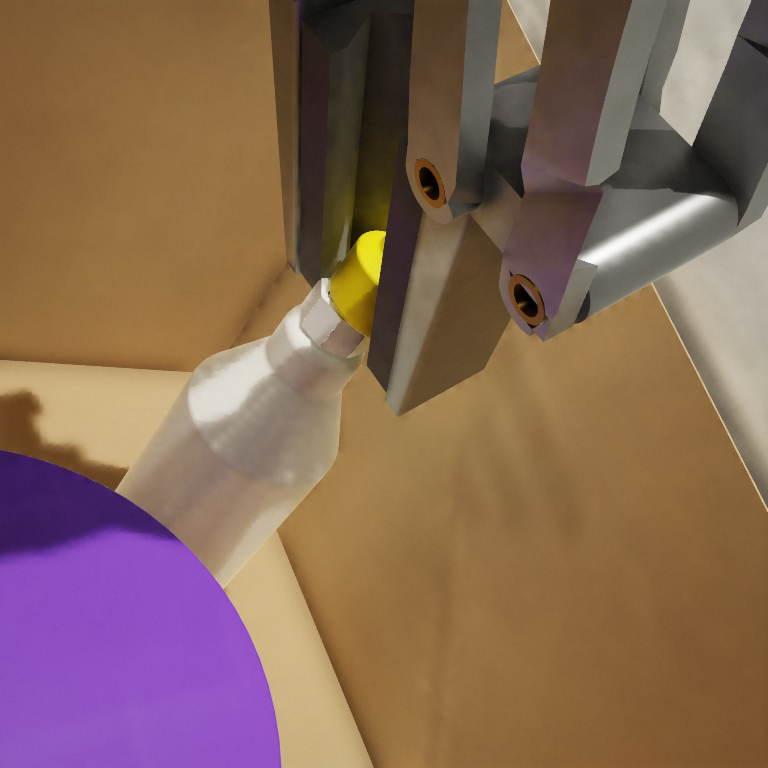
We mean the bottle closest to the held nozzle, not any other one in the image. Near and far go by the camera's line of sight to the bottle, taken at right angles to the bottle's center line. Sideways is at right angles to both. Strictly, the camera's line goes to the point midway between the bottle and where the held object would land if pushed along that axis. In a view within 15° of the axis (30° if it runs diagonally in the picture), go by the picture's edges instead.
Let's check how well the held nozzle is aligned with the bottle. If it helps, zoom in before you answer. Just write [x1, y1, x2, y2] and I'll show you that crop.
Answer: [290, 250, 450, 410]
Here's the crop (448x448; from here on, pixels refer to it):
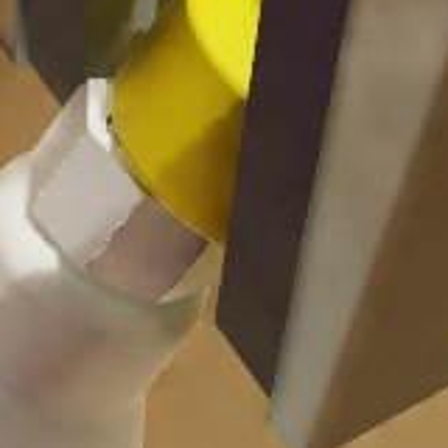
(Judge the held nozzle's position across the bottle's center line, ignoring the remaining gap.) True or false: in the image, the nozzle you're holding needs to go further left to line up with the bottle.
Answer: True
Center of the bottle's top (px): [180, 141]
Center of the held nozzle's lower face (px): [232, 163]
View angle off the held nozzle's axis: 58°
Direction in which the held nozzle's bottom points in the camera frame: [-0.53, 0.62, 0.58]
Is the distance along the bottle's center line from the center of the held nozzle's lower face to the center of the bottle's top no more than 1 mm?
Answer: Yes
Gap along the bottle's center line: 0 mm
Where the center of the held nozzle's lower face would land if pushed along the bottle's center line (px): [228, 168]
